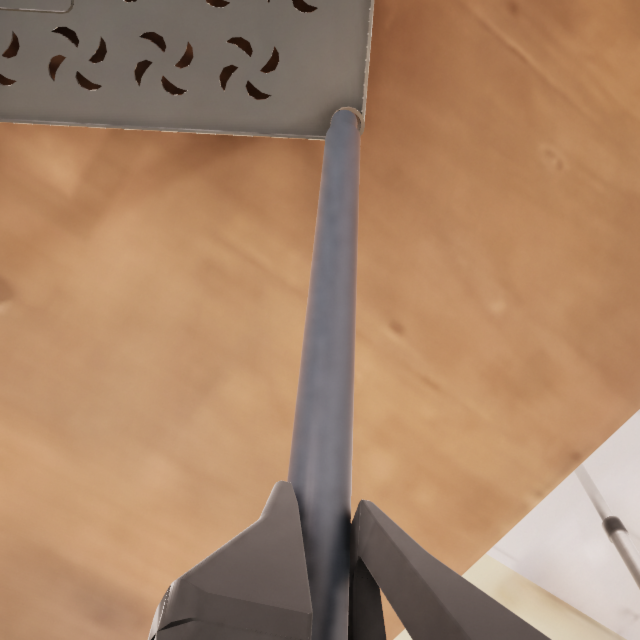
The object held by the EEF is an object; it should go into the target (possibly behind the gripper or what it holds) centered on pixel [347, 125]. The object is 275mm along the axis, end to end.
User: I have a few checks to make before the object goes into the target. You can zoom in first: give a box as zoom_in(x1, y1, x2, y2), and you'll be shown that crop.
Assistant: zoom_in(280, 80, 380, 180)
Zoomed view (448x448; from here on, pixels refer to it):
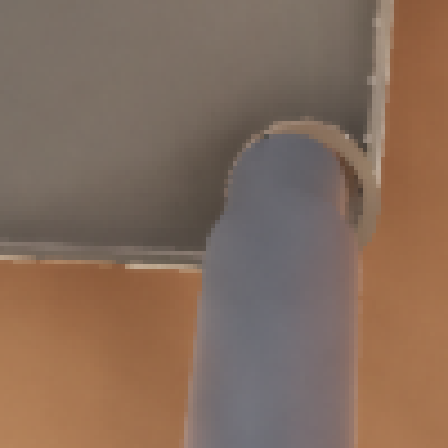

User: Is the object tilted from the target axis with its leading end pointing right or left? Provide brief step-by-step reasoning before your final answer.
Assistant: Leading end at [287, 190]
50 mm back along its center line: [272, 408]
If it were straight, that would be at [311, 288]
The difference has a component of 36.2 px left
At about 10.74 px/mm, that's 36.2 / 10.74 = 3.4 mm
Its back end leans asin(3.4 / 50) = 4° that way, so its leading end points right
=> right

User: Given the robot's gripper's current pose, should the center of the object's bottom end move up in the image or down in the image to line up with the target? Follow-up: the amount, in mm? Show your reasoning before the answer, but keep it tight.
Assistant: Leading end at [287, 190], target at [303, 203]
Gap along the axis ≈ 5.7 mm
Pushed straight in, it lands at [285, 180]
Its miss has a component of 22.7 px up in the image
Scale that way ≈ 9.48 px/mm
Offset = 22.7 / 9.48 = 2.4 mm
=> 2.4 mm down

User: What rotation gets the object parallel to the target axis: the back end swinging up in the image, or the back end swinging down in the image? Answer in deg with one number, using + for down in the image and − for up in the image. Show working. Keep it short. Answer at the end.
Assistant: Leading end at [287, 190]
50 mm back along its center line: [272, 408]
If it were straight, that would be at [311, 288]
The difference has a component of 123.1 px down in the image
At about 10.72 px/mm, that's 123.1 / 10.72 = 11.5 mm
Its back end leans asin(11.5 / 50) = 13° that way, so its leading end points up in the image
=> -13
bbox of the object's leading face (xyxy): [228, 133, 346, 245]
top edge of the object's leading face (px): [287, 132]
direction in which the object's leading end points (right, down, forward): [0.05, -0.62, 0.79]
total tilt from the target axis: 14°
